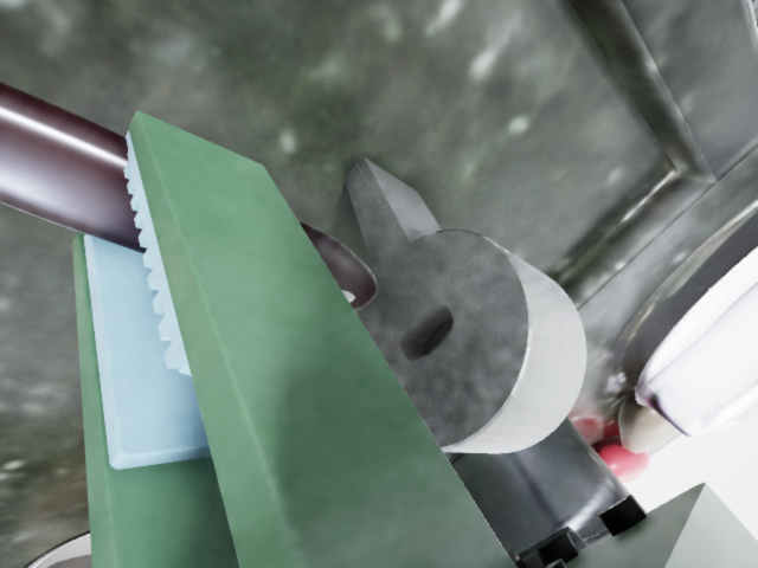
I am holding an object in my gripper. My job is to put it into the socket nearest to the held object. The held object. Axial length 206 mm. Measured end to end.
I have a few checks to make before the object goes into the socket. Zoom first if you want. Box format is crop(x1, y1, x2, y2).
crop(300, 210, 480, 390)
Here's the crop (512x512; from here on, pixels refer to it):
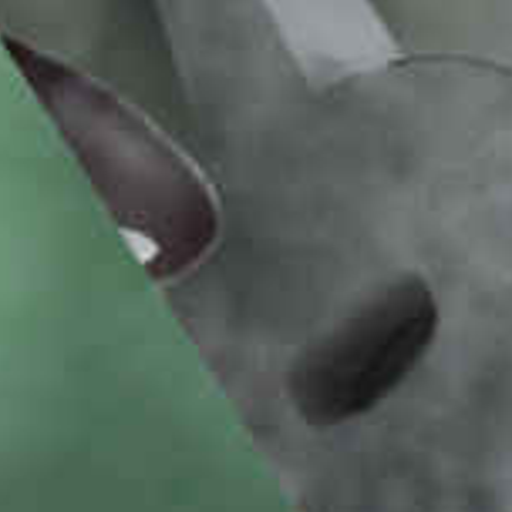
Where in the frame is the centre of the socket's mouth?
[359, 348]
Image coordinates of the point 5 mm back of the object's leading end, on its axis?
[155, 227]
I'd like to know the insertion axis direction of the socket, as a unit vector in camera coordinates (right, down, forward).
[0.70, 0.28, 0.66]
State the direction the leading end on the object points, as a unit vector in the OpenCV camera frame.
[0.74, 0.32, 0.59]
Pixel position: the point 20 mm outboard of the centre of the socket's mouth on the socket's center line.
[212, 301]
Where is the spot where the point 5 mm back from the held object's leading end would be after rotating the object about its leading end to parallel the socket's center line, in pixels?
[157, 229]
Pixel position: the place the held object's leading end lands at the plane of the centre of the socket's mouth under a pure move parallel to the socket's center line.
[342, 296]
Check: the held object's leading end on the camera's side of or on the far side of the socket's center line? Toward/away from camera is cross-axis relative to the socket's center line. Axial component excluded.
Far side
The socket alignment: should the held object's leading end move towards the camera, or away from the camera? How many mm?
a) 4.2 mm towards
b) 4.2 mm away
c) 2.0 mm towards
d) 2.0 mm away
a
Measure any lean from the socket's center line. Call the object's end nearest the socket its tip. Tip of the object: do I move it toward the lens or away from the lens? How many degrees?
Away from the lens, 5°
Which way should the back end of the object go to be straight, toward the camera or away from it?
Toward the camera, by 5°.
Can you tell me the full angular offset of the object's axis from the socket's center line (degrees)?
5
